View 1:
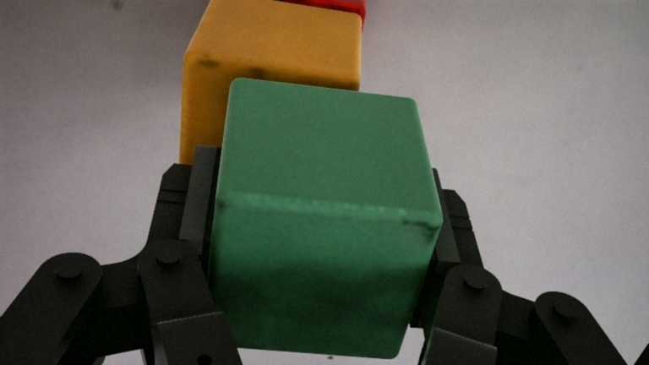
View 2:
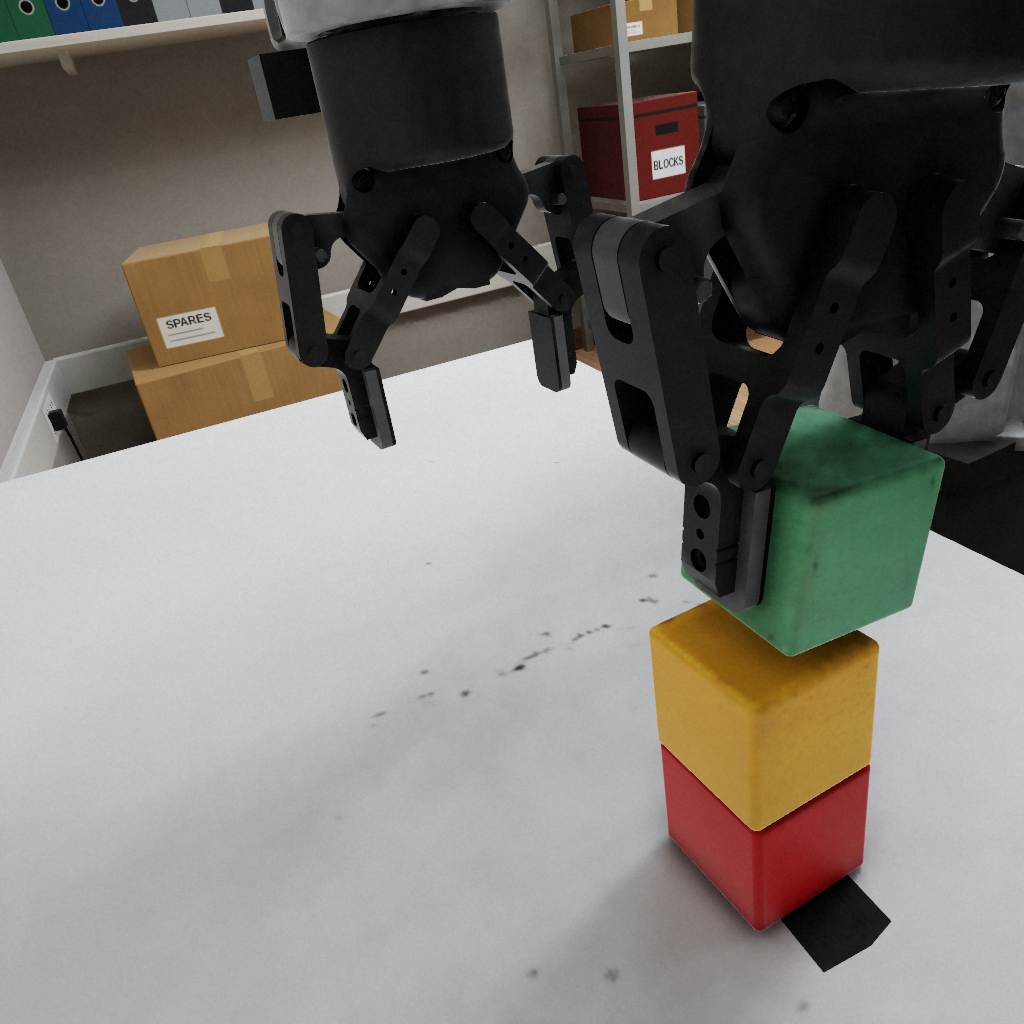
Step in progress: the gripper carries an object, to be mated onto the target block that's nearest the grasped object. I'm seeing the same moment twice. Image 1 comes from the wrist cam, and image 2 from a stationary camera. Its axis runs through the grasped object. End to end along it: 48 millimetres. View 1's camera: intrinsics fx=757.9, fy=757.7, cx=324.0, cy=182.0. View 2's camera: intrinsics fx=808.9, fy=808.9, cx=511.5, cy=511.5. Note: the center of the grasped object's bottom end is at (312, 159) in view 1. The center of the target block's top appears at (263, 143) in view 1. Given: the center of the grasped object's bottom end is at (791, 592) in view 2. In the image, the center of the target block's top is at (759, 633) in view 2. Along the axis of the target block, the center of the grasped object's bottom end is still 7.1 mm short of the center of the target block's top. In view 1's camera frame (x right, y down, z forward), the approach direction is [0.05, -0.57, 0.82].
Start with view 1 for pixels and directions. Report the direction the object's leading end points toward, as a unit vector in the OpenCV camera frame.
[-0.03, -0.62, 0.78]

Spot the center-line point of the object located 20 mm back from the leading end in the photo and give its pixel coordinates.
(314, 207)

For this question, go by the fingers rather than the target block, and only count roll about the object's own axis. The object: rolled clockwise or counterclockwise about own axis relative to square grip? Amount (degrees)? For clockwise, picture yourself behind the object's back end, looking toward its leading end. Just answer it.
1 deg clockwise

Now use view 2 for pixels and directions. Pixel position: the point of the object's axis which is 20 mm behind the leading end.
(799, 534)

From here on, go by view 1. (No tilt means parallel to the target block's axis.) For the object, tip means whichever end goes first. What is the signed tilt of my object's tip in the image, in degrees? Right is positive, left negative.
-5°

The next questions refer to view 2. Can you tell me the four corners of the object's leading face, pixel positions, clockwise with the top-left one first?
(678, 577), (793, 537), (913, 609), (788, 661)

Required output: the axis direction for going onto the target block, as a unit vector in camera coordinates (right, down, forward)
[0.15, 0.87, 0.46]

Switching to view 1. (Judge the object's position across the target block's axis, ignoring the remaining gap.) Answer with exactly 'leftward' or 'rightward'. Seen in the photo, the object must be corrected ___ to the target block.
leftward

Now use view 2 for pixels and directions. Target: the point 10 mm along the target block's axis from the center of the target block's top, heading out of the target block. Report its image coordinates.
(758, 605)

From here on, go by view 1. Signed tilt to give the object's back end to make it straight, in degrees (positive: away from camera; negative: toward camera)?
-3°

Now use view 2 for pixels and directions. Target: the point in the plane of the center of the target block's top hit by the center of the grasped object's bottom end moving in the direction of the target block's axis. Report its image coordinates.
(790, 612)

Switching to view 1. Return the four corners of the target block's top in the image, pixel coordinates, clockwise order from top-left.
(183, 54), (359, 81), (333, 221), (177, 198)

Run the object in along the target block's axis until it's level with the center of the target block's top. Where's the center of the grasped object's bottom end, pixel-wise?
(314, 145)

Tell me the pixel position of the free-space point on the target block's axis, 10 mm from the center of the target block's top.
(258, 163)
